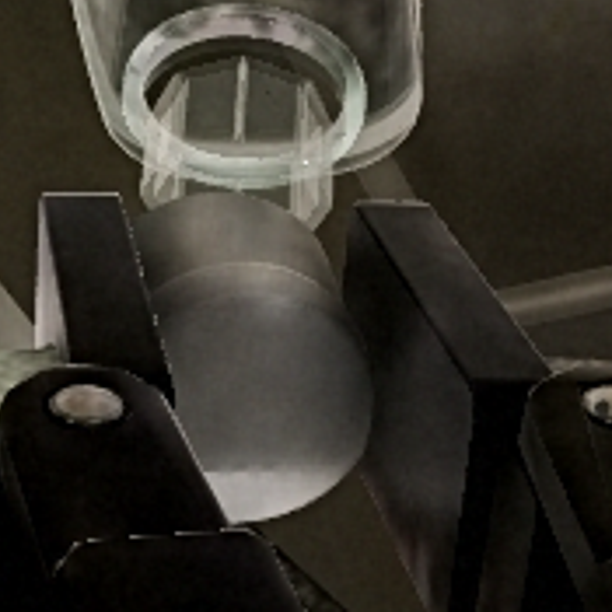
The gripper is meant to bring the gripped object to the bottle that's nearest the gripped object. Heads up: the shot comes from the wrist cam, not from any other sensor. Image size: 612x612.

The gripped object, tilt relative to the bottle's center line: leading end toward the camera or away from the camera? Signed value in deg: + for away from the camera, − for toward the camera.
20

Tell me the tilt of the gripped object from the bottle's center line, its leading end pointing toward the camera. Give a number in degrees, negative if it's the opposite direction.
-20

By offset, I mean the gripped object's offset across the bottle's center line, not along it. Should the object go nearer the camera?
Yes

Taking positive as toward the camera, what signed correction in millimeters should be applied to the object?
+2.8 mm

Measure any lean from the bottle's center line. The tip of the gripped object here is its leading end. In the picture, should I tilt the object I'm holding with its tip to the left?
No

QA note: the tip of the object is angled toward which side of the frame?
Left

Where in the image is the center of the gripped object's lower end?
x=209, y=299

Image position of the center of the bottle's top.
x=235, y=201

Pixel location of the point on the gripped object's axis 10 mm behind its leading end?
x=227, y=358

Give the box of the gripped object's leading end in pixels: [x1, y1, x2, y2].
[85, 189, 332, 403]

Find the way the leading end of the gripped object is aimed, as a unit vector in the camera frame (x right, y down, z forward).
[-0.06, -0.43, 0.90]

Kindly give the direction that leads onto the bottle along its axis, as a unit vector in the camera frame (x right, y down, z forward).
[0.14, -0.71, 0.69]

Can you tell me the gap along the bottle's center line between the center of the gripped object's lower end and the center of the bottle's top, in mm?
10.0 mm

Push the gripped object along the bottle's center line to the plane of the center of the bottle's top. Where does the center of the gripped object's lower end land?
x=216, y=219

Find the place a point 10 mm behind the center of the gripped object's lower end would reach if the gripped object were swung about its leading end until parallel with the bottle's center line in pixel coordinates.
x=202, y=386
